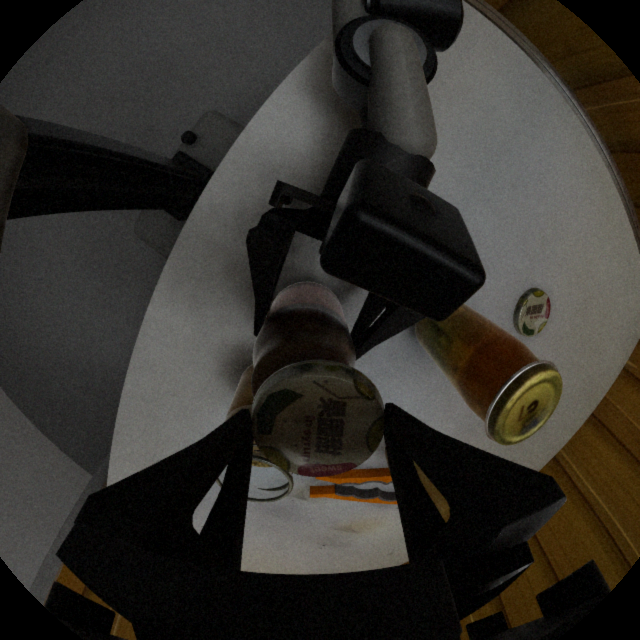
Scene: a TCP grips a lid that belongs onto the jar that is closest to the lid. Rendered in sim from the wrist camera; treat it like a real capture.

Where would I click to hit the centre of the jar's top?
(302, 394)

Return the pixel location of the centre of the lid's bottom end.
(317, 419)

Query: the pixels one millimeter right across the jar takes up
2.0

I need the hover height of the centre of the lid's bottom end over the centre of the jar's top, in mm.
18.6 mm

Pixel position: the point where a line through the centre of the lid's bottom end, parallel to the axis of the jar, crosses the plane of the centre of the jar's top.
(317, 395)

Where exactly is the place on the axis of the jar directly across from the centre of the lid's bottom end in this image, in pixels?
(301, 418)

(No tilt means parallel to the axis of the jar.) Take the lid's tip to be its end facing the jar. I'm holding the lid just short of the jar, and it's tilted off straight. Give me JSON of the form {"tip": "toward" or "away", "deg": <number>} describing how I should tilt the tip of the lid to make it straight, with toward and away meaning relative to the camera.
{"tip": "toward", "deg": 7}

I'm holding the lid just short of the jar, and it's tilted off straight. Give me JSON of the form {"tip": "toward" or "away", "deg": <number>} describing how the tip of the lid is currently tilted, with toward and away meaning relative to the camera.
{"tip": "away", "deg": 7}

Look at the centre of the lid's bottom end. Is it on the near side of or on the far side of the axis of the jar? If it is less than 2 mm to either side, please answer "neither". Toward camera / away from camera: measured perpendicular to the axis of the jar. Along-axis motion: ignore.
neither
